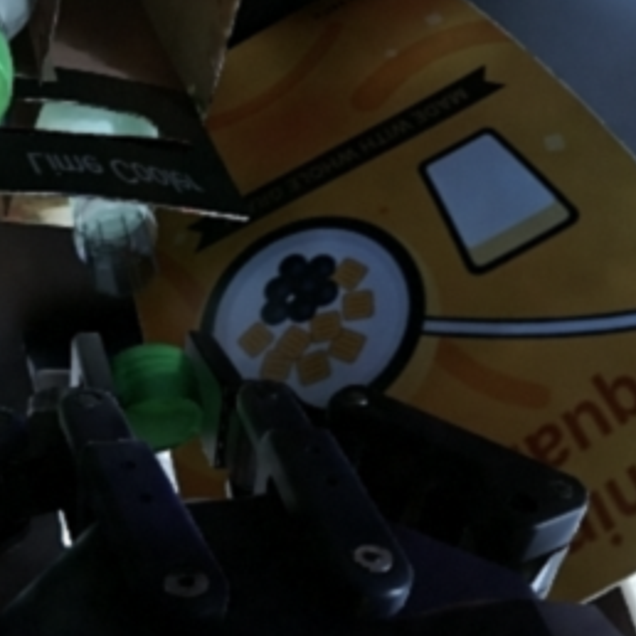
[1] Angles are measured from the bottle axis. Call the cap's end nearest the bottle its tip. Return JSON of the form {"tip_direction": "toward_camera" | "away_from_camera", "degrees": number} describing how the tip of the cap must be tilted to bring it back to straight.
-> {"tip_direction": "toward_camera", "degrees": 5}
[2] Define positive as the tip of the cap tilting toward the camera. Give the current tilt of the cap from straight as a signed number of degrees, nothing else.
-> -5
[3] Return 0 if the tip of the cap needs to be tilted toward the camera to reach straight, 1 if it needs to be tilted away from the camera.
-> 0
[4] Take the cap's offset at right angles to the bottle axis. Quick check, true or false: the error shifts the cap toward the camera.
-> False
